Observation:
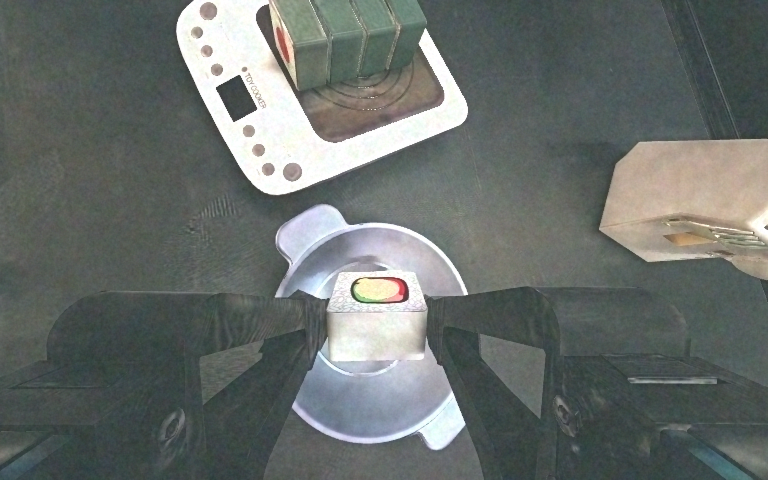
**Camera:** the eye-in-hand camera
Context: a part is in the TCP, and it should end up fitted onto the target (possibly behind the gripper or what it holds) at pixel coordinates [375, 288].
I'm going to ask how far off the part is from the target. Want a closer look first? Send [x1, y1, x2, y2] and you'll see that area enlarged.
[270, 230, 440, 400]
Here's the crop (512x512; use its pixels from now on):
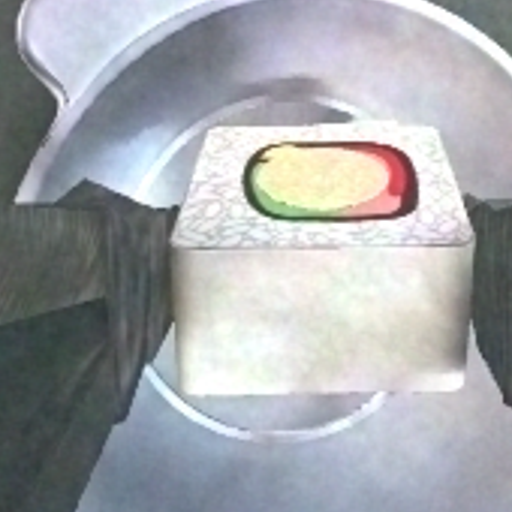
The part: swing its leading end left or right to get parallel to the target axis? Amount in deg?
left, 11 deg
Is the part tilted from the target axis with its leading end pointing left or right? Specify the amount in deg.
right, 11 deg
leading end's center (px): [323, 190]
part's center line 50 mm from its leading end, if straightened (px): [408, 204]
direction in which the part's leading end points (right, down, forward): [-0.03, -0.28, 0.96]
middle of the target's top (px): [317, 176]
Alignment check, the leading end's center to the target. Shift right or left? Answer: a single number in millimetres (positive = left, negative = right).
-1
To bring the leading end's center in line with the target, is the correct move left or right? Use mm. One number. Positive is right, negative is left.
1
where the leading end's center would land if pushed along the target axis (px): [311, 188]
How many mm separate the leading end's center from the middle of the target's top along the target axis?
Can't tell exactly from nearly end-on: probably 2 to 19 mm. A side view would help.
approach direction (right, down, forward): [-0.25, 0.16, 0.96]
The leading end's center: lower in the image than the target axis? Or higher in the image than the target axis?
lower
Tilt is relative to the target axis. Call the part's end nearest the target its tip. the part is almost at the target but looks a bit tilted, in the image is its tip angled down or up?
its tip is angled up.
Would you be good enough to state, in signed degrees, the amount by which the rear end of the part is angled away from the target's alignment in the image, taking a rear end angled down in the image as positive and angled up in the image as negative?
+26°
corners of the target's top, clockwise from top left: [227, 131], [394, 118], [404, 220], [233, 239]
